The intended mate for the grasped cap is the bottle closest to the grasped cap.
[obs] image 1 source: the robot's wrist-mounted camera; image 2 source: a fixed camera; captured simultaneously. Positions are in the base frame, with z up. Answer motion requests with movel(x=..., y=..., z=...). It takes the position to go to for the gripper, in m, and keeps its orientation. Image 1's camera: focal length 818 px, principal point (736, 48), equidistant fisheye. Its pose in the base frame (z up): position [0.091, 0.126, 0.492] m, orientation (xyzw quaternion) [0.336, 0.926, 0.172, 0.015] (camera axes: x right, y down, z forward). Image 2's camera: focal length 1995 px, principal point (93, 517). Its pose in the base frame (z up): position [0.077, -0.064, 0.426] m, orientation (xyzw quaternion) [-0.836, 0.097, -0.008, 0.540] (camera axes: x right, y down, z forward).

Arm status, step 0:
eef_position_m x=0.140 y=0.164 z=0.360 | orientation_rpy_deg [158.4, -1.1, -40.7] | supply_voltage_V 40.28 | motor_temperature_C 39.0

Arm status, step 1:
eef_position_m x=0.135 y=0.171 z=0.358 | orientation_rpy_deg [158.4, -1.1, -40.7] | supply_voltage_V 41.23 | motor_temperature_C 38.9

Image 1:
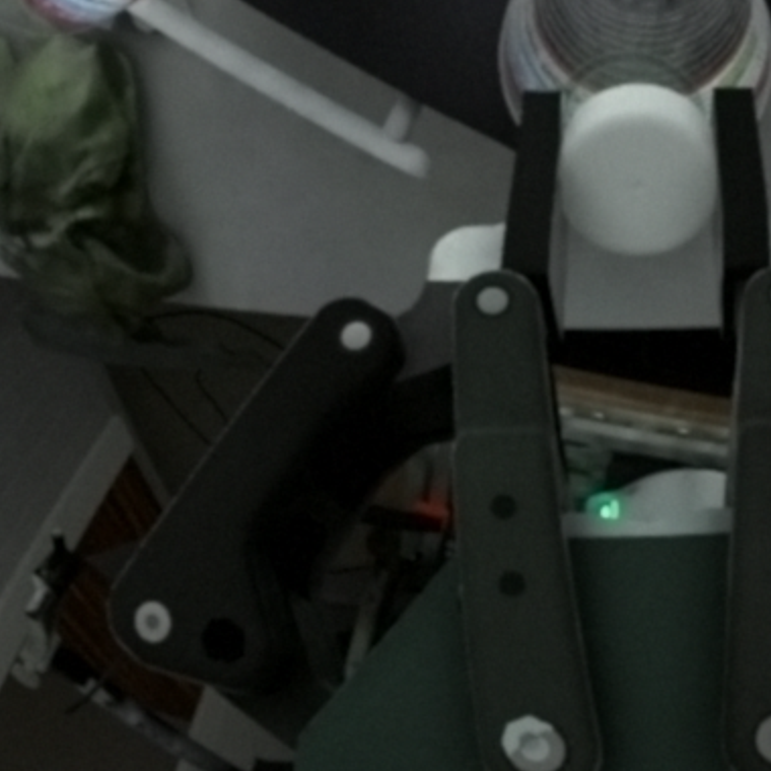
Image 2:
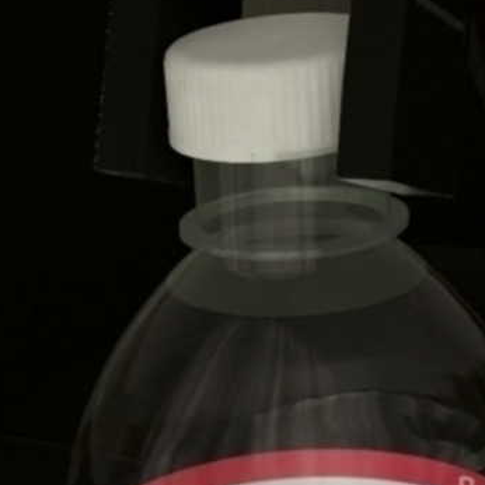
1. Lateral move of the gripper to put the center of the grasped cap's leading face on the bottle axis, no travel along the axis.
movel(x=0.135, y=0.168, z=0.358)
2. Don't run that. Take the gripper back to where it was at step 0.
movel(x=0.140, y=0.164, z=0.360)
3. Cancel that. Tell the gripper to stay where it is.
movel(x=0.135, y=0.171, z=0.358)
